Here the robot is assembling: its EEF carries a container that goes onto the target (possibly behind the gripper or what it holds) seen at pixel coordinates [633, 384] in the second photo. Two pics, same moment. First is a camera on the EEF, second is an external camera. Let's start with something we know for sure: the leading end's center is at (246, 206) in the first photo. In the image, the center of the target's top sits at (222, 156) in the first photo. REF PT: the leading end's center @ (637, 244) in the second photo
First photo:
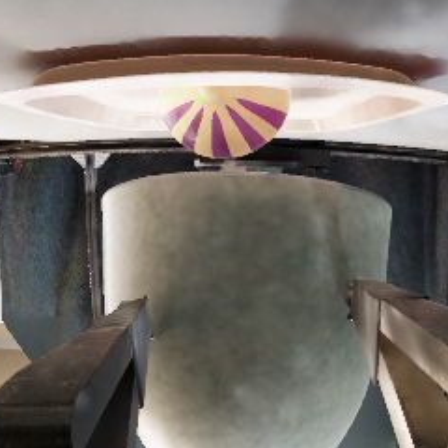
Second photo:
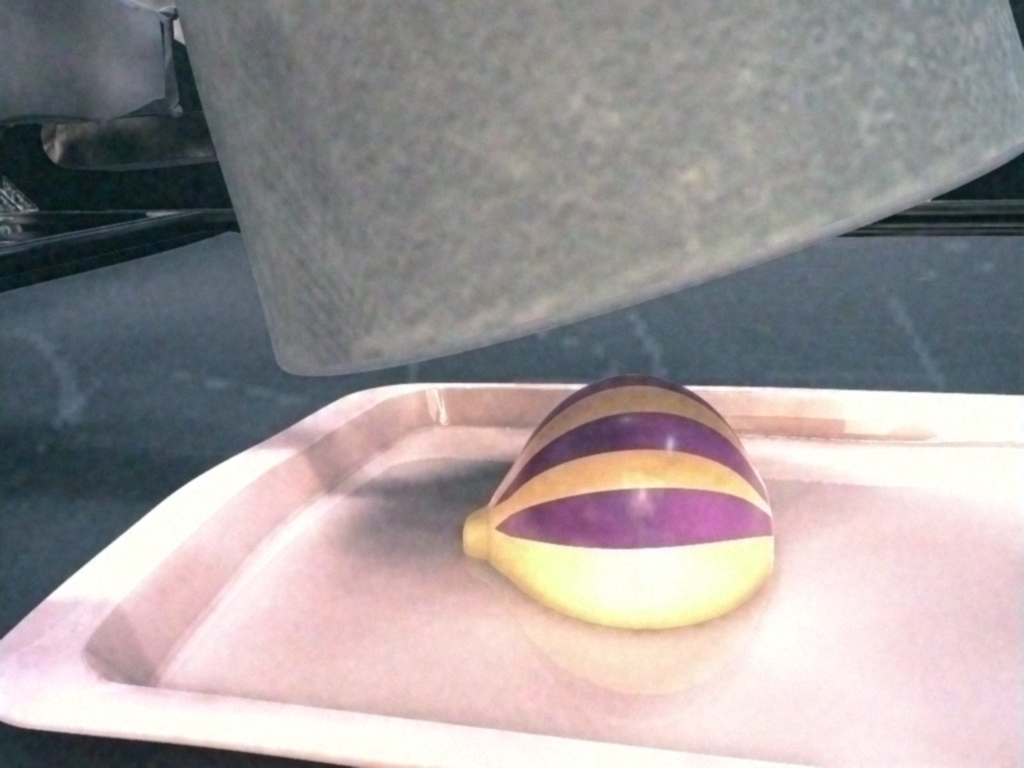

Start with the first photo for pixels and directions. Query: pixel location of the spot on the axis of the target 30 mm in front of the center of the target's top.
(221, 224)
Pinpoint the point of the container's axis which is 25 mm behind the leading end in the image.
(245, 263)
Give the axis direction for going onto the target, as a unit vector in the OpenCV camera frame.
[0.02, -0.96, -0.29]
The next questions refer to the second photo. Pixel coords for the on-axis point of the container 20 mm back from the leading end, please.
(603, 126)
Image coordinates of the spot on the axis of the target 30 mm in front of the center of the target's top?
(634, 198)
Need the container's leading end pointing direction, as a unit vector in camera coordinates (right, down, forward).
[0.31, 0.93, 0.20]
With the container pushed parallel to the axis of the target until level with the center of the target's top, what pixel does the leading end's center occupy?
(637, 368)
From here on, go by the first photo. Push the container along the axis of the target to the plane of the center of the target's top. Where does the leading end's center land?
(247, 156)
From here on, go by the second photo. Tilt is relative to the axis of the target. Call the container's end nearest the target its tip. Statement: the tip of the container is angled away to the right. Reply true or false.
true
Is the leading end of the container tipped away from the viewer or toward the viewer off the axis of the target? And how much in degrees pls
1° toward
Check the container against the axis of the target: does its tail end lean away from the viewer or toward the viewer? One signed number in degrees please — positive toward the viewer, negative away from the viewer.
-1
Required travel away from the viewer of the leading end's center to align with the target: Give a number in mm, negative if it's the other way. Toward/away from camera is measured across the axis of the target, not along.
-10.8
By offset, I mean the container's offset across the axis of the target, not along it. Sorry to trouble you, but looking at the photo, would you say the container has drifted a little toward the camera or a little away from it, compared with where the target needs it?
away
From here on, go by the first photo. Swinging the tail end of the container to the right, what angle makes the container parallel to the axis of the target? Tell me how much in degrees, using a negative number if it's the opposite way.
+1
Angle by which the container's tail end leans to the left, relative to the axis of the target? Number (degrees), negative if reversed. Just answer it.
+1
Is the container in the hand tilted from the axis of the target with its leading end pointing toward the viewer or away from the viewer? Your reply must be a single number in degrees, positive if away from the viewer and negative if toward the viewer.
+16
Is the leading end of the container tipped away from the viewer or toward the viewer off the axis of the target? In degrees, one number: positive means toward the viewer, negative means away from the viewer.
-16
